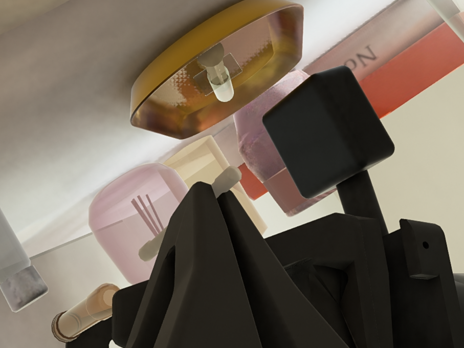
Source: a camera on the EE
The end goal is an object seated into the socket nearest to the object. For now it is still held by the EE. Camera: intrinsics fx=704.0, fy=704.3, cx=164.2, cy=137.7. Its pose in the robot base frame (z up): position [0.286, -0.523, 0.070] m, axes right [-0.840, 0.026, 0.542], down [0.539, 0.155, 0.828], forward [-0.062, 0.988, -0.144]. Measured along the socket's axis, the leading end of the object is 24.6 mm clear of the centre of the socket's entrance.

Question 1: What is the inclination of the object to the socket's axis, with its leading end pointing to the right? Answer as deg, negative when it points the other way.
-0.1
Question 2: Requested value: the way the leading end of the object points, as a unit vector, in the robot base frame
[0.52, 0.85, 0.06]
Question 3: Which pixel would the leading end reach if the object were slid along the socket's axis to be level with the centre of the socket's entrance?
[115, 281]
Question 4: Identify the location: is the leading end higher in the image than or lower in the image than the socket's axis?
higher
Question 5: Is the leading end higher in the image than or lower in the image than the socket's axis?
higher
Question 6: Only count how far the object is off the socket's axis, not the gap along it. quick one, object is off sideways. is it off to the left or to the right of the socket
to the right
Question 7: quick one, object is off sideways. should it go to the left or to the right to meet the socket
to the left
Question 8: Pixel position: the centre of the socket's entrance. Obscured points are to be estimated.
[110, 297]
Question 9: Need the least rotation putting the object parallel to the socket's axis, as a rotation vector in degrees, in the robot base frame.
[0, 0, 0]
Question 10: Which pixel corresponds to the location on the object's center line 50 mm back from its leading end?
[233, 173]
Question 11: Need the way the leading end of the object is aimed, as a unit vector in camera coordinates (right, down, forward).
[-0.38, 0.46, 0.80]
